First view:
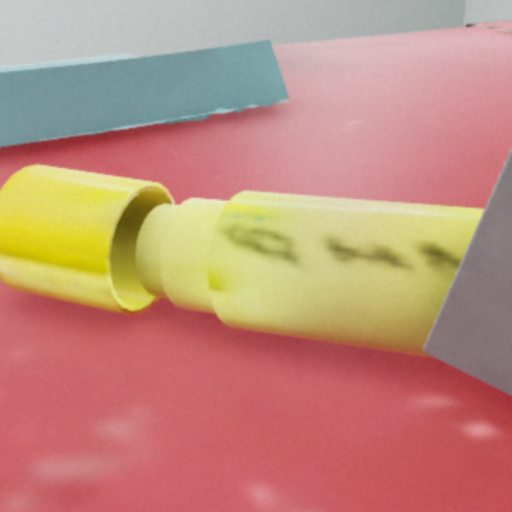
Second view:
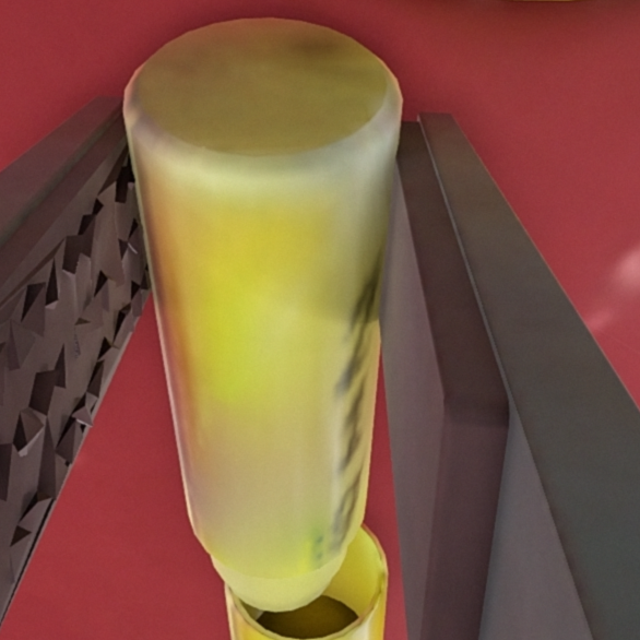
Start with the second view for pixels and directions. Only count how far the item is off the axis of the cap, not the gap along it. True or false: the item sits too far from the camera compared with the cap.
True
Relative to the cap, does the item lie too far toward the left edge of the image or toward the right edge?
It lies too far toward the left edge.
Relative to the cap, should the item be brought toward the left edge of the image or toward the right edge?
It should be brought toward the right edge.
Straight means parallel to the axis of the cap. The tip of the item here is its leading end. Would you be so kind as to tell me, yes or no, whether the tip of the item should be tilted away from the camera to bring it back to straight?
No
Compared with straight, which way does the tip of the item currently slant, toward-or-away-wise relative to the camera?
Away from the camera
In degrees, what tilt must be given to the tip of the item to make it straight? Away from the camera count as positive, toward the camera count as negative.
-5°
